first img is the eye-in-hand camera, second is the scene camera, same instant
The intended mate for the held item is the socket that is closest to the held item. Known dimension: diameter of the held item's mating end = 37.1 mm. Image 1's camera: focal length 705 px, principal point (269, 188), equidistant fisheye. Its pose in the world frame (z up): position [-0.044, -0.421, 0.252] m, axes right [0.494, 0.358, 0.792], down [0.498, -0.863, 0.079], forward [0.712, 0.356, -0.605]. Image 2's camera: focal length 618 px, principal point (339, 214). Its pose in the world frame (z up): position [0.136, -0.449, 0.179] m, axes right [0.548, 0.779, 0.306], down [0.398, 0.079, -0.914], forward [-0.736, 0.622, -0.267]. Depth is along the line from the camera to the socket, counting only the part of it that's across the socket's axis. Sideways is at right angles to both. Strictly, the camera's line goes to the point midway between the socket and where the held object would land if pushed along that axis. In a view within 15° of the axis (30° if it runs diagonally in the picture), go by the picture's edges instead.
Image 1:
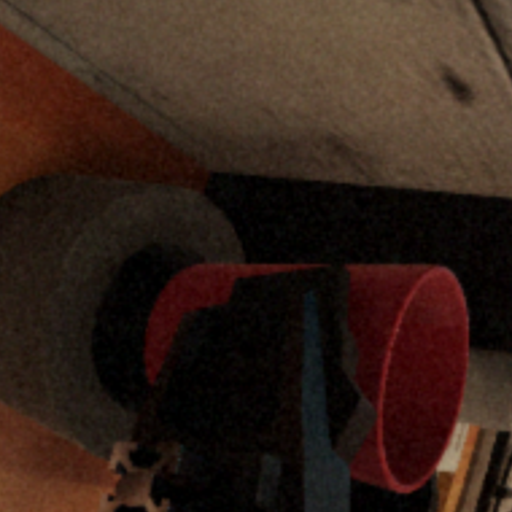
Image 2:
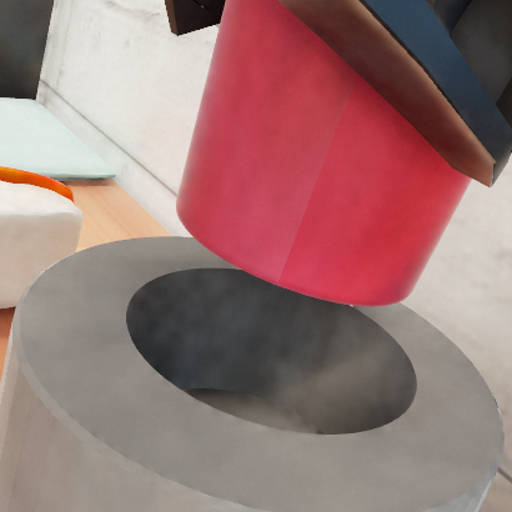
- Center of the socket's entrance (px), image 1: (161, 328)
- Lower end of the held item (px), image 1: (196, 339)
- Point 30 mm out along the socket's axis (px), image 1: (263, 358)
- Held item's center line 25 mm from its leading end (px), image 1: (291, 357)
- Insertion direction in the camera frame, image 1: [-0.79, -0.08, 0.61]
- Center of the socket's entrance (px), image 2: (277, 335)
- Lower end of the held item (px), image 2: (295, 247)
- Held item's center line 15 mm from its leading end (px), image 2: (334, 146)
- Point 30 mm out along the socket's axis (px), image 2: (343, 133)
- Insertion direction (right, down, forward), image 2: [-0.31, 0.91, 0.27]
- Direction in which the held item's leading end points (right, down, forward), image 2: [-0.36, 0.91, 0.22]
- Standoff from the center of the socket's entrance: 12.8 mm
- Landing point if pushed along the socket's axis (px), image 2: (269, 328)
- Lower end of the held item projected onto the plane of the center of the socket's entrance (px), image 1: (156, 327)
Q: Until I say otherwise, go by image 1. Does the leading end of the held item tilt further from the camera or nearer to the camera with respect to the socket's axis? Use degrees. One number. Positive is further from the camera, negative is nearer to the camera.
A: -0.7
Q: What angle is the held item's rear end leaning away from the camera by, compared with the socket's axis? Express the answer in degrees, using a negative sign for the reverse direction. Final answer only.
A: +0.7
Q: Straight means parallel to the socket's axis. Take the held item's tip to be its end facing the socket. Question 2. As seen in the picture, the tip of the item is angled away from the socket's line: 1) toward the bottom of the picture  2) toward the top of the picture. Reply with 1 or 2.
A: 1
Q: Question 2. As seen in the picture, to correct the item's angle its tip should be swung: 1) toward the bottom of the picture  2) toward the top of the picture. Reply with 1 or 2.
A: 2
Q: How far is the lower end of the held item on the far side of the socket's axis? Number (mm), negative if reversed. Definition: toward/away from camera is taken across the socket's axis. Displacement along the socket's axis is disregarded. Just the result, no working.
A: -1.9
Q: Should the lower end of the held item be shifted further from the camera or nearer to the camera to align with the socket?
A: Further
